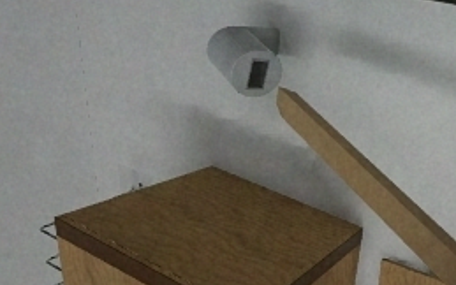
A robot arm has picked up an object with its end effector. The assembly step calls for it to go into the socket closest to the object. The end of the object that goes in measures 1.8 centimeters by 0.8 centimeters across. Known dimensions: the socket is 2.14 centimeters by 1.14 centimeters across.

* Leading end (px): [278, 95]
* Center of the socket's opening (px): [257, 74]
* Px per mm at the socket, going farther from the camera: 1.2
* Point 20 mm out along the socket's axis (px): [270, 87]
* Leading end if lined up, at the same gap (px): [284, 101]
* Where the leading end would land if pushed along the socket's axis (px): [252, 68]

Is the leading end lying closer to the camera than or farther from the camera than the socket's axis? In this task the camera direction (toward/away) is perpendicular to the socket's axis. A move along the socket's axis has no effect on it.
Closer

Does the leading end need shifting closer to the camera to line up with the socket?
No

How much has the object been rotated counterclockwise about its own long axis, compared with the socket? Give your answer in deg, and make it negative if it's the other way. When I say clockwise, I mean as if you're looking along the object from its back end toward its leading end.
5.4
